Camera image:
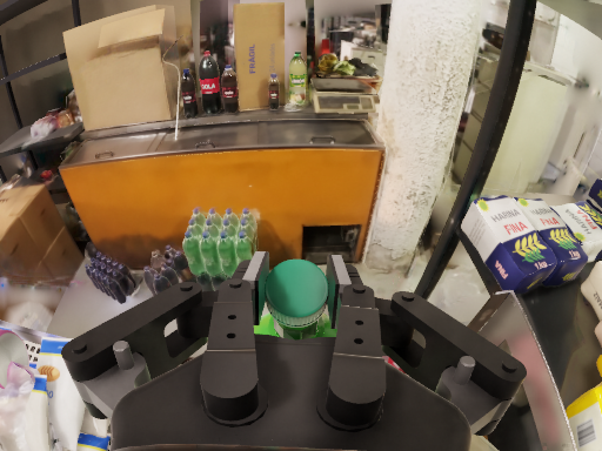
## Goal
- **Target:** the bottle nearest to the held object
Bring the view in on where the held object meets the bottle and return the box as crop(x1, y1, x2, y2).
crop(230, 240, 350, 360)
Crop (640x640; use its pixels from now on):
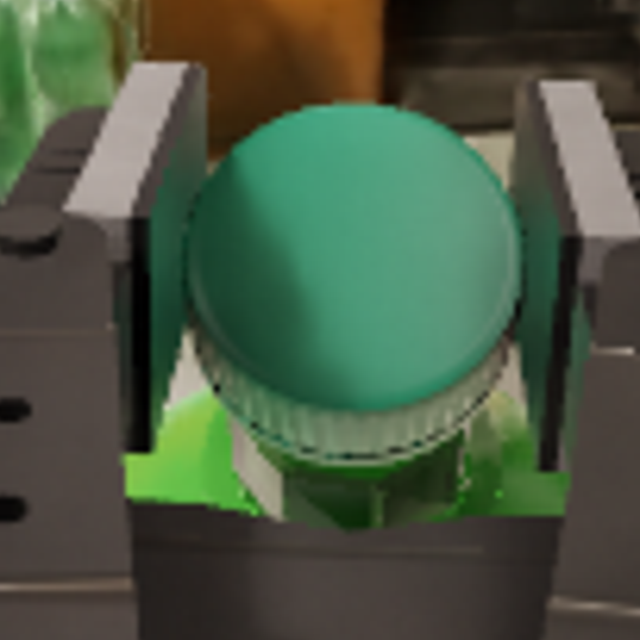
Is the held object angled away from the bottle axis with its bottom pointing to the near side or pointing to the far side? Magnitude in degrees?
16 deg to the far side
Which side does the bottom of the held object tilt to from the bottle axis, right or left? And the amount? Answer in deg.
1 deg left
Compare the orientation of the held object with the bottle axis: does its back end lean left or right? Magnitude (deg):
1 deg right
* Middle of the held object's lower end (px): (352, 311)
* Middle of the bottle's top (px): (353, 386)
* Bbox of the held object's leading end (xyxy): [189, 167, 513, 466]
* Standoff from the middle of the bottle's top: 13 mm
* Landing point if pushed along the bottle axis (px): (351, 383)
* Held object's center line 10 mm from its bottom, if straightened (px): (353, 249)
